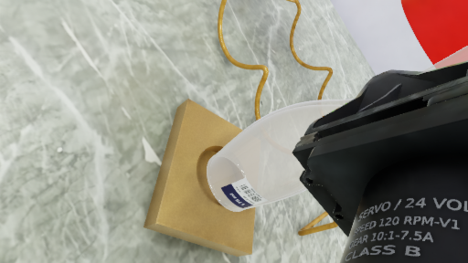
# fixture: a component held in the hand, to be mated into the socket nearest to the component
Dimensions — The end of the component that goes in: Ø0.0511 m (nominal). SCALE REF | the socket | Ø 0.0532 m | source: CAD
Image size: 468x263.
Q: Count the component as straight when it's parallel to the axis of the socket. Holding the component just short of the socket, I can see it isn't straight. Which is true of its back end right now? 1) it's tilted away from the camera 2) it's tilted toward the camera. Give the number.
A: 1
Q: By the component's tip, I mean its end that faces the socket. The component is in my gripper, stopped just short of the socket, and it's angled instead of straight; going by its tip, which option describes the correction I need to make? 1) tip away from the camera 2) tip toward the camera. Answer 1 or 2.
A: 1
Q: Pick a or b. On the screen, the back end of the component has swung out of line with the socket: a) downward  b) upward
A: b
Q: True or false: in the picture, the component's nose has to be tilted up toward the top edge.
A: True
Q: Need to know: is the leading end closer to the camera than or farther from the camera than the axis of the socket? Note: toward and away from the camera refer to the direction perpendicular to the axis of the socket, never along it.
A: closer
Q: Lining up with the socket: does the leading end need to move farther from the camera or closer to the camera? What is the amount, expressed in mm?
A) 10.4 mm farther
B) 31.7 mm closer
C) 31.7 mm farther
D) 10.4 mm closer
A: A
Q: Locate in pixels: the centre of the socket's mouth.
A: (222, 175)
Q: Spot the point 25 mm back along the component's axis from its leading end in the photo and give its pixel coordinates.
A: (252, 169)
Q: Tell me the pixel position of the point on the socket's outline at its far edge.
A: (242, 166)
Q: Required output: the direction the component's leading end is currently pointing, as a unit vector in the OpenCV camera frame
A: [-0.72, 0.47, 0.51]
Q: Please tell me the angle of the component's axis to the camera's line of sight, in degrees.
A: 54
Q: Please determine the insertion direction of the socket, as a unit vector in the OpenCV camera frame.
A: [-0.64, 0.37, 0.68]
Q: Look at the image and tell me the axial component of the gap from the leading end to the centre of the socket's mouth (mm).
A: 14.8
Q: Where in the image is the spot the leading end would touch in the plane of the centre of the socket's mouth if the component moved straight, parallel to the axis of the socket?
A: (217, 186)
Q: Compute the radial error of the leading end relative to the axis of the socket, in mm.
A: 12.8
